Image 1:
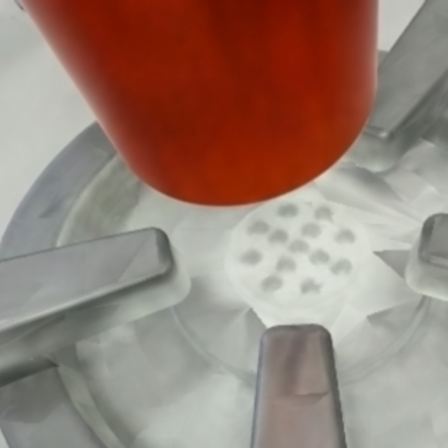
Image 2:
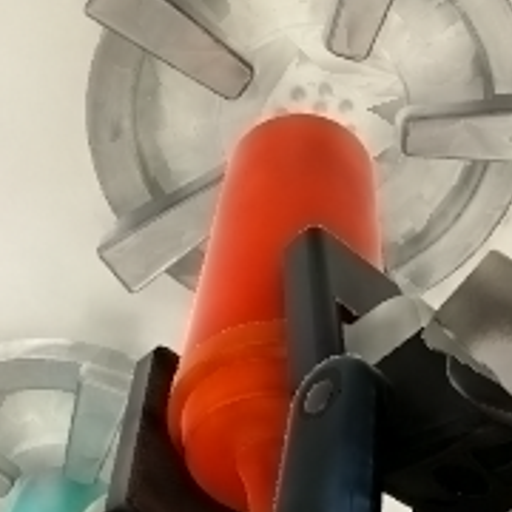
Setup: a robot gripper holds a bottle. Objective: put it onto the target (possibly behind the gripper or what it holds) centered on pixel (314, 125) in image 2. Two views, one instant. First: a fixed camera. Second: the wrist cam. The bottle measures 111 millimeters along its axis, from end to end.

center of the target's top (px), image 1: (296, 248)
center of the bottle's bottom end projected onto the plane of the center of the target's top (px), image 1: (270, 253)
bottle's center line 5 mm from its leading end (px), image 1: (232, 66)

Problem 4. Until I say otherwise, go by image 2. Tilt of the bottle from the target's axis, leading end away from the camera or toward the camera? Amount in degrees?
toward, 5.7 degrees

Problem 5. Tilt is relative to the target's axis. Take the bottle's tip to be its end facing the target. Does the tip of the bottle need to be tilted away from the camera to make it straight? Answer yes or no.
yes
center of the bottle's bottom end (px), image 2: (300, 179)
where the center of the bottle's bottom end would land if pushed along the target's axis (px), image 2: (297, 133)
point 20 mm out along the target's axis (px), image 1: (289, 176)
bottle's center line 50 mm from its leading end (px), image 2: (295, 299)

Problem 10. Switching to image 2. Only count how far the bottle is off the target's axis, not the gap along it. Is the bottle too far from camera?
Yes

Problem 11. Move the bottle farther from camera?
No
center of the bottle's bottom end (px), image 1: (242, 98)

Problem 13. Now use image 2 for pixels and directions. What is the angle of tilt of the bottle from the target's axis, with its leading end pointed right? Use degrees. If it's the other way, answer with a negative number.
2.8

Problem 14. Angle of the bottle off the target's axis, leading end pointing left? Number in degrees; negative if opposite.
-2.8
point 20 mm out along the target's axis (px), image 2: (317, 148)

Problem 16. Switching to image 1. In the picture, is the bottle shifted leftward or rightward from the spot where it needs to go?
It's shifted leftward.

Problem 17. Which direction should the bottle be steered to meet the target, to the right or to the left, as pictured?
It should be steered to the right.
